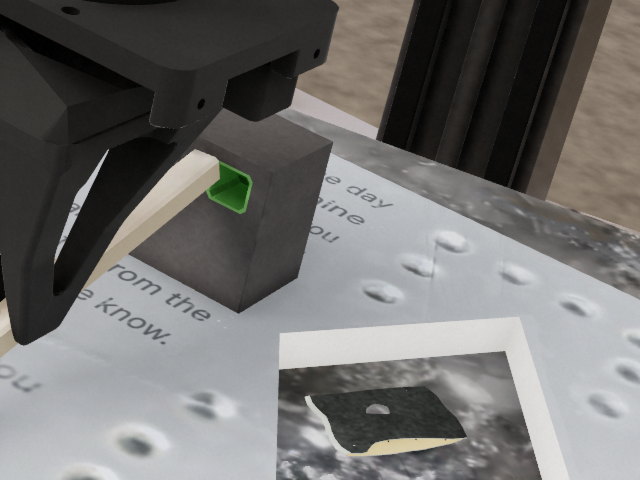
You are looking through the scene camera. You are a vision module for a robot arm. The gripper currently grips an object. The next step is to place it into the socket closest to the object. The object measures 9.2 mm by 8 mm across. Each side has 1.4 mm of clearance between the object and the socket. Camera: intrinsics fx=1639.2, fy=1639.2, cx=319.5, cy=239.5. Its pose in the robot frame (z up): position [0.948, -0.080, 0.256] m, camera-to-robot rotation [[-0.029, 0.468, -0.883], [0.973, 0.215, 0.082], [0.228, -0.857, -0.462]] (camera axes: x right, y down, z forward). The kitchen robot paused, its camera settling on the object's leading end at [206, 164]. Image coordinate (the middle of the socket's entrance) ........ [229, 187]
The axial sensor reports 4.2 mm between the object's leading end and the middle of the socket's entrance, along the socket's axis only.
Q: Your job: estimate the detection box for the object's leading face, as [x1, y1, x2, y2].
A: [192, 148, 219, 181]
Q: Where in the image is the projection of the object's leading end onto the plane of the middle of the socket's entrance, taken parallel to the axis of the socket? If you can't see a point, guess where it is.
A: [214, 161]
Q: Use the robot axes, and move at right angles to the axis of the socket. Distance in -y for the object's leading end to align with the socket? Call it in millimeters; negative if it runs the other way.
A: -5.6
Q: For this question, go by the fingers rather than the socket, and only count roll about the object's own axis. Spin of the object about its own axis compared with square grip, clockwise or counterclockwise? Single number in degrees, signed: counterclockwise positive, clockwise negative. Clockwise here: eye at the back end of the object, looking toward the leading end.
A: 6
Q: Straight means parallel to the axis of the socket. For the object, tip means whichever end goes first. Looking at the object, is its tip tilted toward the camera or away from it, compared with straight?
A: toward
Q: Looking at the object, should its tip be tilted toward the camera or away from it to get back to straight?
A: away
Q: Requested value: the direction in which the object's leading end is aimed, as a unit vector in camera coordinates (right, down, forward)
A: [0.56, -0.51, 0.66]
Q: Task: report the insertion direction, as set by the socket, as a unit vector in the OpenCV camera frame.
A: [0.51, -0.30, 0.81]
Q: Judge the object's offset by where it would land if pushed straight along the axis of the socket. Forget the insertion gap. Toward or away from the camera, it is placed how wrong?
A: Too far away from the camera
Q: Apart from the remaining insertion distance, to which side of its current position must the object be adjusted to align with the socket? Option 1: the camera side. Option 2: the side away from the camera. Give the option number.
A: 1
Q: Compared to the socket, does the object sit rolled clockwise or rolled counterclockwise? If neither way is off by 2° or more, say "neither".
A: Counterclockwise
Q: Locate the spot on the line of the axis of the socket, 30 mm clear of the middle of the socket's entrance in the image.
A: [167, 217]
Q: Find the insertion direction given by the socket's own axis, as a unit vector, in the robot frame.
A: [-0.87, 0.50, 0.00]
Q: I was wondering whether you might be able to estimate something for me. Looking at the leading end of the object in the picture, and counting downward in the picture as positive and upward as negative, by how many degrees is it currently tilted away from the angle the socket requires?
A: -10°
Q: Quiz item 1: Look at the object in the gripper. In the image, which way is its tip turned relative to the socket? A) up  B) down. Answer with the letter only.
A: A
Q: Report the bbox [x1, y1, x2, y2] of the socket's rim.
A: [208, 161, 250, 212]
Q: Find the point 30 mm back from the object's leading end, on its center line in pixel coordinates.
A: [139, 218]
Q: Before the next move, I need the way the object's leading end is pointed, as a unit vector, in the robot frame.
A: [-0.84, 0.48, 0.26]
